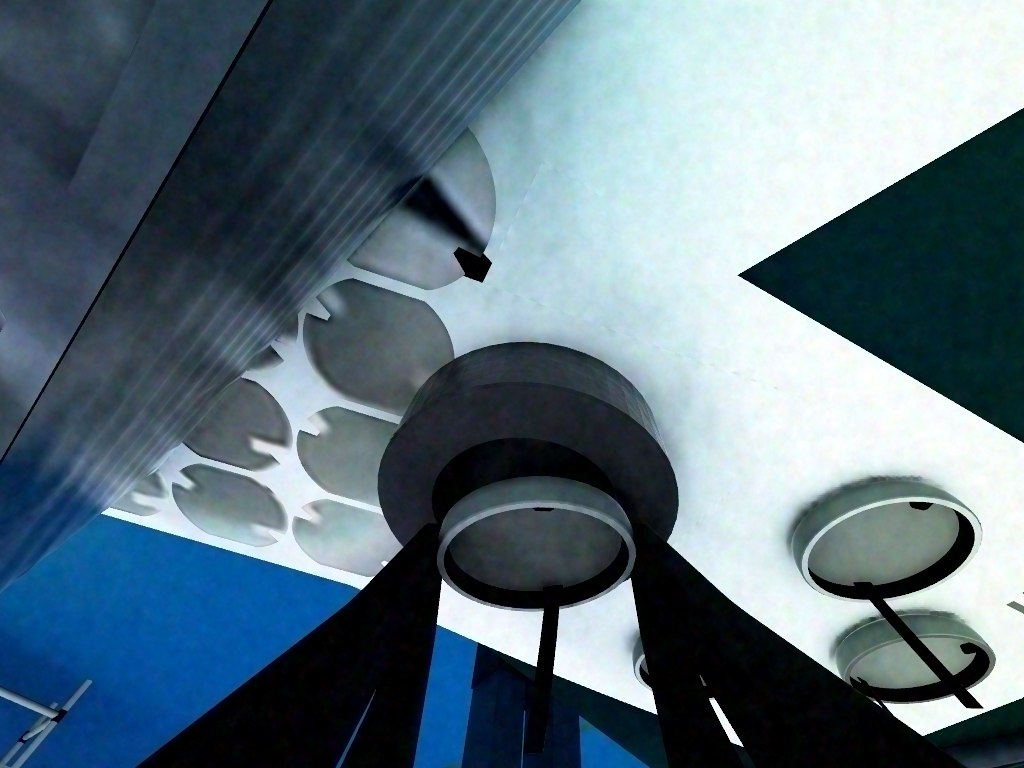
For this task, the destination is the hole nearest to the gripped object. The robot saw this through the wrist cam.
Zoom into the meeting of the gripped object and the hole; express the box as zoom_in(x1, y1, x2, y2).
zoom_in(310, 358, 720, 768)
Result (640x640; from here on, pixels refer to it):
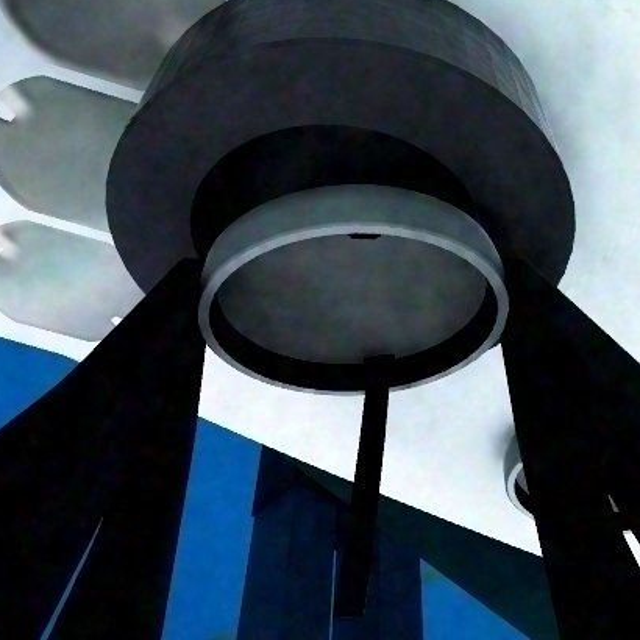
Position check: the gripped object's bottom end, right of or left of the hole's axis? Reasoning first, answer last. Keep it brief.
Leading end at (350, 270), hole at (333, 241)
Gap along the axis ≈ 6.1 mm
Pushed straight in, it lands at (351, 242)
Its miss has a component of 18.2 px right
Scale that way ≈ 5.83 px/mm
Offset = 18.2 / 5.83 = 3.1 mm
Answer: right
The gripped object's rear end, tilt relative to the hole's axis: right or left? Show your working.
Leading end at (350, 270)
30 mm back along its center line: (361, 477)
If it were straight, that would be at (339, 462)
The difference has a component of 23.6 px right
At about 7.95 px/mm, that's 23.6 / 7.95 = 3.0 mm
Its rear end leans asin(3.0 / 30) = 6° that way, so its leading end points left
Answer: right
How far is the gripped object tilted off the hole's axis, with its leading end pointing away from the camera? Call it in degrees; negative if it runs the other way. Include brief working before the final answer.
Leading end at (350, 270)
30 mm back along its center line: (361, 477)
If it were straight, that would be at (339, 462)
The difference has a component of 15.4 px away from the camera
At about 4.3 px/mm, that's 15.4 / 4.3 = 3.6 mm
Its rear end leans asin(3.6 / 30) = 7° that way, so its leading end points toward the camera
Answer: -7
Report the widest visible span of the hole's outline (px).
293
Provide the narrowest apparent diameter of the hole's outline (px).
209
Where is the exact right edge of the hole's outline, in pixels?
(480, 254)
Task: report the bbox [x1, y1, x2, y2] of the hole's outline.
[189, 124, 482, 335]
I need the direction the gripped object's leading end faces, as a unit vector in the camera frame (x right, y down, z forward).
[-0.01, -0.60, 0.80]
